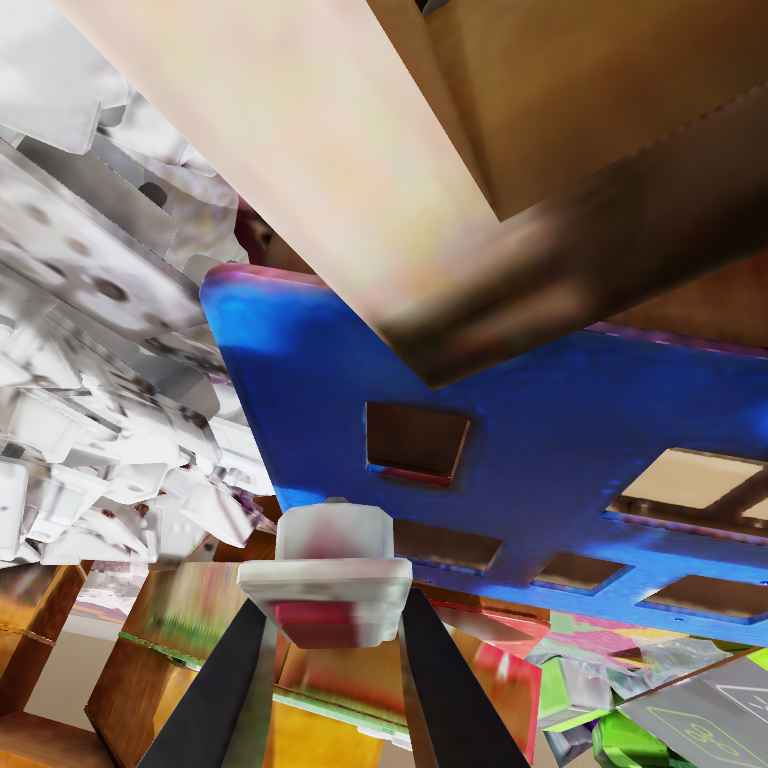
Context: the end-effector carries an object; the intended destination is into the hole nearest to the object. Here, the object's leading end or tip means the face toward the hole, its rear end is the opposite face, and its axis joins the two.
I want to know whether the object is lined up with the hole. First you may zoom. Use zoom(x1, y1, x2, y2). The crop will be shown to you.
zoom(150, 300, 540, 690)
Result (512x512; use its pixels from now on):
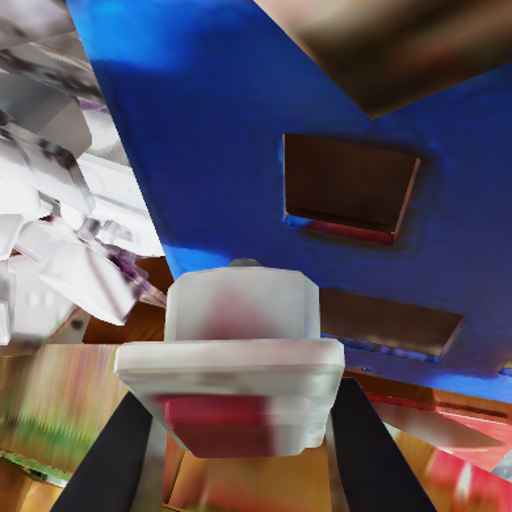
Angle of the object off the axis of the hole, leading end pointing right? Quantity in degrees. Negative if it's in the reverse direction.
-12.7
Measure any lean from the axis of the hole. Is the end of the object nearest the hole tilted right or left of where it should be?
left
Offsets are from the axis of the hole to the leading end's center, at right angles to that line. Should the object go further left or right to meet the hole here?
right
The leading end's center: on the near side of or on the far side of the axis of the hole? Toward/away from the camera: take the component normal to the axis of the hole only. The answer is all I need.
Near side
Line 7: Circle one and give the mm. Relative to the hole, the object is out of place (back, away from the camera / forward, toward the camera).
Forward, toward the camera, 1.6 mm
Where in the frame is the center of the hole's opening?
x=344, y=194
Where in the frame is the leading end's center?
x=246, y=279
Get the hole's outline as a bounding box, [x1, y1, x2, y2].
[281, 131, 422, 244]
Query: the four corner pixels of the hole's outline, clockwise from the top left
x=281, y=131, x=422, y=156, x=393, y=244, x=283, y=224
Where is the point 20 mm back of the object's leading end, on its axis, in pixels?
x=244, y=428
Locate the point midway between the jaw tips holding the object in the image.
x=259, y=393
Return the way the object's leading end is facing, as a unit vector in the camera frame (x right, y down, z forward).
[-0.03, -0.84, 0.54]
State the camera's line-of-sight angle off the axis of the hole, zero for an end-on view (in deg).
63.7°
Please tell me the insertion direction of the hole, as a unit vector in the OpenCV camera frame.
[0.19, -0.82, 0.54]
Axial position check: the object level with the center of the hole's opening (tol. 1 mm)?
No
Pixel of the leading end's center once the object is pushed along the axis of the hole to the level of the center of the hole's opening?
x=272, y=174
